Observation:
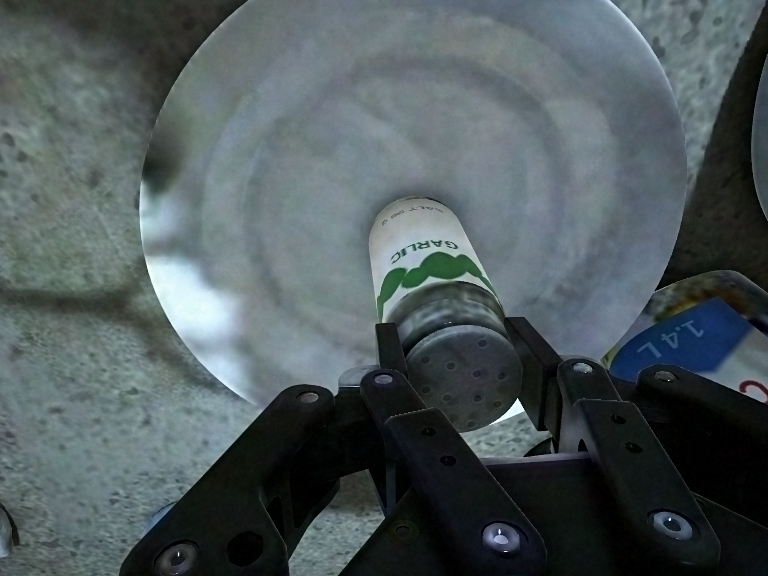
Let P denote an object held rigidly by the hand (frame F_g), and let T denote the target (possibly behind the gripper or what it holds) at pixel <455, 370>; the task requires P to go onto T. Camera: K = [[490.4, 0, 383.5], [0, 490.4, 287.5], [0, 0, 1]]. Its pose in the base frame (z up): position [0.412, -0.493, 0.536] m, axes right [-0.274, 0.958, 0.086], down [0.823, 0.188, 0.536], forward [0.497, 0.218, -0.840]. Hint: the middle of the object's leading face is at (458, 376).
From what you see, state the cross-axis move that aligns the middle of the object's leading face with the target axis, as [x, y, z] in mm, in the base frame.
[2.0, 0.6, 0.0]

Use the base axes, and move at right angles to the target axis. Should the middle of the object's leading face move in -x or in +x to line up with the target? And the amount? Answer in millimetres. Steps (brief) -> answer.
Move right ≈ -0.5 mm, along [-0.55, 0.84, 0.00]
Move away from the camera ≈ 2.0 mm, along [0.84, 0.55, 0.00]
x: -0.5 × -0.55 + 2.0 × 0.84 = 2.0 mm
Answer: +x, 2.0 mm

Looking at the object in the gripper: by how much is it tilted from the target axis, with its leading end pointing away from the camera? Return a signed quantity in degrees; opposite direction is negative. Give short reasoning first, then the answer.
If it were straight, the object would be seen about 45° from end-on
It's seen about 39° from end-on
Its back end leans 45 - 39 = 6° towards the camera, so its leading end points away from the camera
Answer: 6

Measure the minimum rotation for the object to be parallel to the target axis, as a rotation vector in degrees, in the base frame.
[-2, 6, 0]

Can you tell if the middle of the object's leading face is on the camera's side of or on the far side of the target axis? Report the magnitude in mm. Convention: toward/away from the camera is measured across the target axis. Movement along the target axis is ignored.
Camera's side, 2.0 mm

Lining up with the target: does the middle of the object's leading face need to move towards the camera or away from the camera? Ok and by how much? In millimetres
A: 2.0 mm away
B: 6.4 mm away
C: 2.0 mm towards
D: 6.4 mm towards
A

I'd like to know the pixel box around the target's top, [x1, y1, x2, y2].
[393, 320, 516, 414]

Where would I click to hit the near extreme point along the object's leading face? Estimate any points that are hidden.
(443, 326)

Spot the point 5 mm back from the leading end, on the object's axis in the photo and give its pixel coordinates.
(462, 386)

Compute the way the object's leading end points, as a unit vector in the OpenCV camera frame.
[-0.08, -0.44, 0.89]

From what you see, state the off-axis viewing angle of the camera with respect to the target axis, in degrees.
44°

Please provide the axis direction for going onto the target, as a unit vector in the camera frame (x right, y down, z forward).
[-0.09, -0.54, 0.84]

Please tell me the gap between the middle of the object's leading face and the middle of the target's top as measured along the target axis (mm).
5.1 mm

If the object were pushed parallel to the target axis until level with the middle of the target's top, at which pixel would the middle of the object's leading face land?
(455, 365)

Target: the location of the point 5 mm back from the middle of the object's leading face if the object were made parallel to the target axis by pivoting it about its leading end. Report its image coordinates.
(462, 387)
